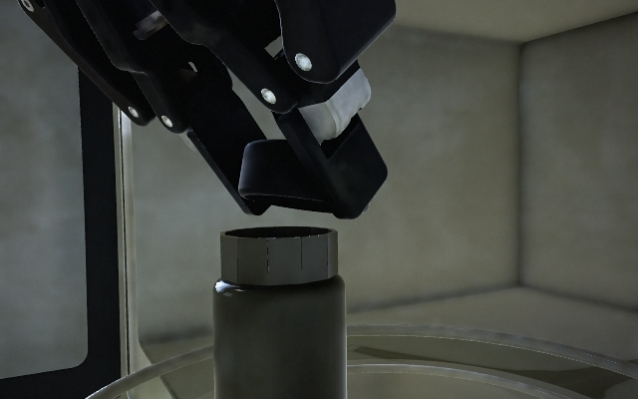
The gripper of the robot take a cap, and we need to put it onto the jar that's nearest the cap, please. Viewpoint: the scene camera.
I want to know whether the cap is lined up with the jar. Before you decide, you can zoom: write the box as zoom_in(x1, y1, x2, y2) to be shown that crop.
zoom_in(150, 80, 410, 340)
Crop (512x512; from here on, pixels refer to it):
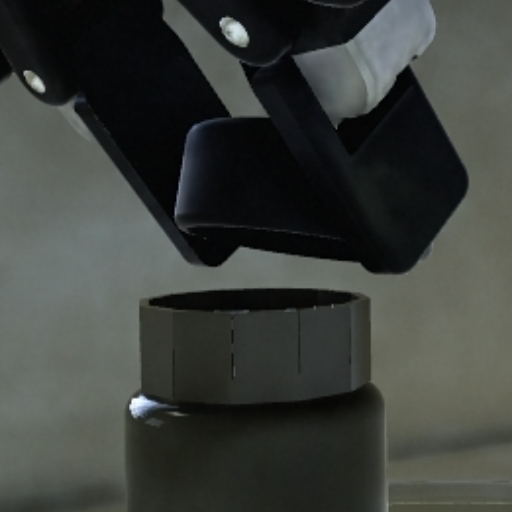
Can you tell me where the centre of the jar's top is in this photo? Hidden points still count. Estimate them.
(253, 298)
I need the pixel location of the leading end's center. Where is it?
(301, 246)
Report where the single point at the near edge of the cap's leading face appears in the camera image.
(308, 233)
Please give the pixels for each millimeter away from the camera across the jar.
0.7
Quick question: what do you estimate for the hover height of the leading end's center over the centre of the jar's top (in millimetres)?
7.9 mm
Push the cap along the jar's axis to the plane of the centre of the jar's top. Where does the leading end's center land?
(302, 293)
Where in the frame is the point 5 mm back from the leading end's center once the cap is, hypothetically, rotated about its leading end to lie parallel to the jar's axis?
(301, 216)
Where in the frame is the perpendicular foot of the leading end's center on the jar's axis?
(252, 249)
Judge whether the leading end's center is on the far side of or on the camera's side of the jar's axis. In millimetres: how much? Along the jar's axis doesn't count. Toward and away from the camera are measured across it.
Hard to tell from this view: probably between 2.0 mm to the camera's side and 11.0 mm to the far side. I'd look again from closer, or from another side.
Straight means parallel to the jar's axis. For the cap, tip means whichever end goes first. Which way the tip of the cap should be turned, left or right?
It should be turned to the right.
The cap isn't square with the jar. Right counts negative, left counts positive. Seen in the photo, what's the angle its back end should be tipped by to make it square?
9°
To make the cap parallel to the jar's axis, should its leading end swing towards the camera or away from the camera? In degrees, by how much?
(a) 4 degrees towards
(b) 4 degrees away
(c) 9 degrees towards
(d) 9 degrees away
d
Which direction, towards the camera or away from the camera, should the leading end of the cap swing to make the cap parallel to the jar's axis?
away
